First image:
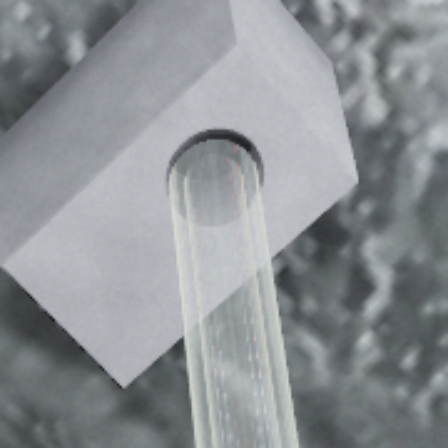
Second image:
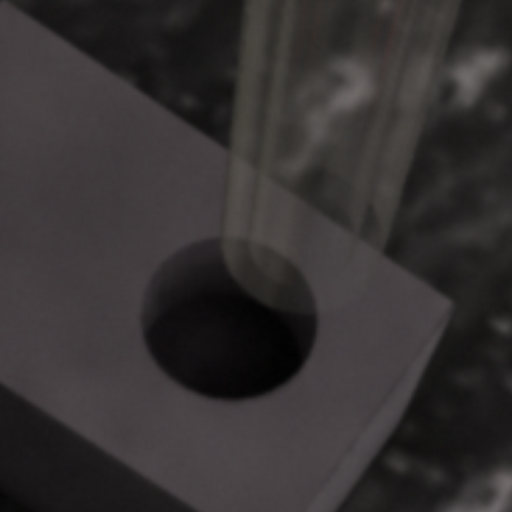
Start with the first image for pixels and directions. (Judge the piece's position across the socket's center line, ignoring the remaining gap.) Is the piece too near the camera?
Yes
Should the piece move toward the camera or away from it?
away
